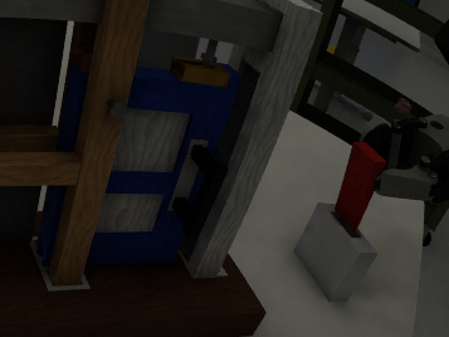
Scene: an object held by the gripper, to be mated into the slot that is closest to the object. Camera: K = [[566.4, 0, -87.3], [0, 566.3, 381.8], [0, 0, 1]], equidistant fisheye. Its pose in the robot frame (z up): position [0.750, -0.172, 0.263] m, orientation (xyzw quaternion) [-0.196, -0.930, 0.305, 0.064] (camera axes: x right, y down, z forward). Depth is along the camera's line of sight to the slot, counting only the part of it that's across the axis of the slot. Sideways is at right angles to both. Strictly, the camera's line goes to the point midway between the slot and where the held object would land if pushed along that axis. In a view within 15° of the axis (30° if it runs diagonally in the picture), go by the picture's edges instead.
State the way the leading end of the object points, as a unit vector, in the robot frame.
[-0.15, 0.07, -0.99]

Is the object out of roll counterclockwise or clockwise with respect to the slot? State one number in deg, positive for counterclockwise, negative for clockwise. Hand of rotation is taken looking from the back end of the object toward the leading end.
1

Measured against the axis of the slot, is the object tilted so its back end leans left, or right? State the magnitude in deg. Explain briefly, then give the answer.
Leading end at [345, 220]
50 mm back along its center line: [363, 170]
If it were straight, that would be at [370, 171]
The difference has a component of 7.2 px left
At about 1.26 px/mm, that's 7.2 / 1.26 = 5.7 mm
Its back end leans asin(5.7 / 50) = 7° that way, so its leading end points right
Answer: Left, 7°

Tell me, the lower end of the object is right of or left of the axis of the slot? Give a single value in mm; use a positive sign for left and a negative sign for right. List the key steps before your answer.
Leading end at [345, 220], slot at [346, 224]
Gap along the axis ≈ 0.9 mm
Pushed straight in, it lands at [344, 221]
Its miss has a component of 3.1 px left
Scale that way ≈ 1.19 px/mm
Offset = 3.1 / 1.19 = 2.6 mm
Answer: 2.6

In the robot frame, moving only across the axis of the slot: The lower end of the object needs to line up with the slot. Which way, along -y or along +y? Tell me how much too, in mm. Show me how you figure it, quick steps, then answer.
Move right ≈ 2.6 mm, along [-0.31, 0.95, 0.00]
Move farther from the camera ≈ -4.7 mm, along [-0.95, -0.31, 0.00]
y: 2.6 × 0.95 + -4.7 × -0.31 = 3.9 mm
Answer: +y, 3.9 mm

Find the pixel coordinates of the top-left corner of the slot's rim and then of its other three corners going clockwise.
[329, 211], [340, 212], [362, 238], [351, 237]

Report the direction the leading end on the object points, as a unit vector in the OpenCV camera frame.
[0.17, 0.58, 0.79]

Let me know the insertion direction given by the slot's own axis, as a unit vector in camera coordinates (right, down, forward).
[0.00, 0.59, 0.81]
